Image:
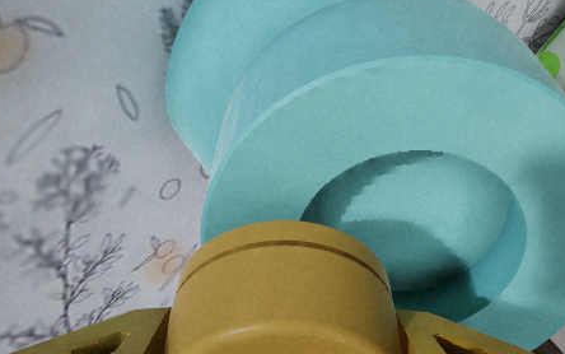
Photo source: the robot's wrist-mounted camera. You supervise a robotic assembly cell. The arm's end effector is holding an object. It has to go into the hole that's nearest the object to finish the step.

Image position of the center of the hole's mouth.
x=410, y=249

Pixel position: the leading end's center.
x=283, y=296

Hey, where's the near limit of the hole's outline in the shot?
x=406, y=150

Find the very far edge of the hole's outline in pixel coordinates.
x=413, y=332

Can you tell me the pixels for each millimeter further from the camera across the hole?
5.1

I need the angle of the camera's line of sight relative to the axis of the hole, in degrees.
41°

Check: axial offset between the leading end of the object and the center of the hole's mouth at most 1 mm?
No

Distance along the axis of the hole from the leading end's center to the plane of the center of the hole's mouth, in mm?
10 mm

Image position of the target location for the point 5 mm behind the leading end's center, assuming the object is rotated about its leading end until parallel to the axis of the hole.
x=282, y=323

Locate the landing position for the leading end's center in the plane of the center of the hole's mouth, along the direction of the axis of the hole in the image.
x=285, y=250

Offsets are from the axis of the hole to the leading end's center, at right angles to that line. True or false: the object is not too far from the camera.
True

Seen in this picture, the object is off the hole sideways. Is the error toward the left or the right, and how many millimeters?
Toward the left, 19 mm

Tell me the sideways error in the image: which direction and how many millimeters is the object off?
Left, 19 mm

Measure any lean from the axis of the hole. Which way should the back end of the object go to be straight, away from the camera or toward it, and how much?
Toward the camera, 6 degrees.

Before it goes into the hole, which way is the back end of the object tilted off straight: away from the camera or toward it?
The back end is tilted 6° away from the camera.
